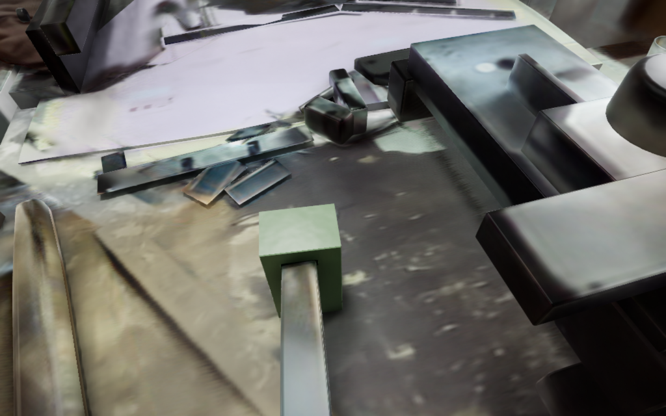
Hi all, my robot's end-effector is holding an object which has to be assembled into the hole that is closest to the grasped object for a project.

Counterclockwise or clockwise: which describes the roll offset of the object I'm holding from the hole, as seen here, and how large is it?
Counterclockwise, 6.5°.
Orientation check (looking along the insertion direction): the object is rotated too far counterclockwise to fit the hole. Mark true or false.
True
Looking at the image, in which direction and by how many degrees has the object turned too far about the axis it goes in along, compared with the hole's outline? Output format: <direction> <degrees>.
counterclockwise 6.5
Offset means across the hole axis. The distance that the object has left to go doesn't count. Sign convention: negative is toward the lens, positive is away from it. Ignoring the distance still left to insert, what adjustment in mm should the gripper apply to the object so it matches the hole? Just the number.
1.7
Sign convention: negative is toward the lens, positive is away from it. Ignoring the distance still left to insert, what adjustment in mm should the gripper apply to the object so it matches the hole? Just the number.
1.7
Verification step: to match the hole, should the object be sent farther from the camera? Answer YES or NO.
YES
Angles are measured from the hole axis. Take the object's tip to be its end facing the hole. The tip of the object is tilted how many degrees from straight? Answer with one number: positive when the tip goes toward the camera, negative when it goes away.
-5.6°
